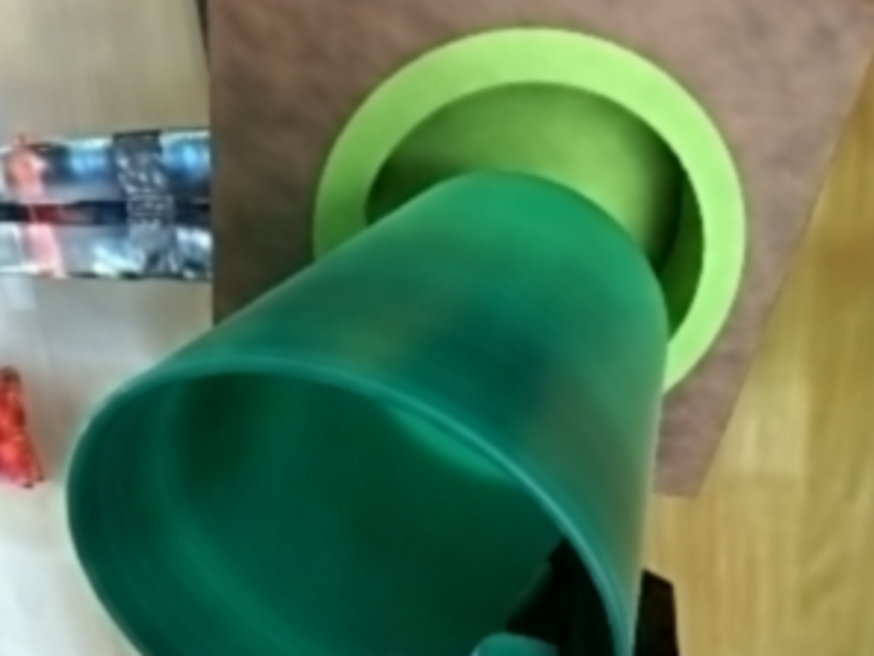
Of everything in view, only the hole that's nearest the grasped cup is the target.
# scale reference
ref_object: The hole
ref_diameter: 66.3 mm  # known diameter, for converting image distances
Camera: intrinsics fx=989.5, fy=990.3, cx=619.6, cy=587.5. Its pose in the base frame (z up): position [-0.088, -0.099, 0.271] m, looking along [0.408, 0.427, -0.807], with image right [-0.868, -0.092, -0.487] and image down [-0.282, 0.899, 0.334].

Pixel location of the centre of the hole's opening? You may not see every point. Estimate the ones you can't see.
(535, 264)
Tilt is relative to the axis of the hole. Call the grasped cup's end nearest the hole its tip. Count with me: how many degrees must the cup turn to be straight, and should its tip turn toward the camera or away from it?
4 degrees, toward the camera.
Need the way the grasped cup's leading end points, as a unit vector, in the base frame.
[0.30, -0.31, -0.90]
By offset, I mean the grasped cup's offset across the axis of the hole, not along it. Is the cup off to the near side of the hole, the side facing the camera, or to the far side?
far
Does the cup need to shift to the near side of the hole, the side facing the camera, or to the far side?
near
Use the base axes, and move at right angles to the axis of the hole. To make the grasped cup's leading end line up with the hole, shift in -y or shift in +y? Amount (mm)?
-y, 5 mm
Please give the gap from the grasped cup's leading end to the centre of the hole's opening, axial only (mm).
11 mm
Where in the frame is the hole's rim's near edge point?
(507, 83)
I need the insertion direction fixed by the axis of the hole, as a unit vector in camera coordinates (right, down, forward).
[-0.14, -0.70, 0.70]
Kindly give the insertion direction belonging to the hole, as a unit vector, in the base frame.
[0.61, -0.32, -0.73]
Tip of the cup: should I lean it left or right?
Left.
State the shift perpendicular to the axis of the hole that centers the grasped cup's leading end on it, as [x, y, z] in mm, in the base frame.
[-3.2, -5.2, -0.4]
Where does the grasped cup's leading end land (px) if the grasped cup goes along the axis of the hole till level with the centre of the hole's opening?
(520, 290)
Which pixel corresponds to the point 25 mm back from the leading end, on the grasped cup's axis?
(483, 387)
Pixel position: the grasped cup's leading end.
(524, 318)
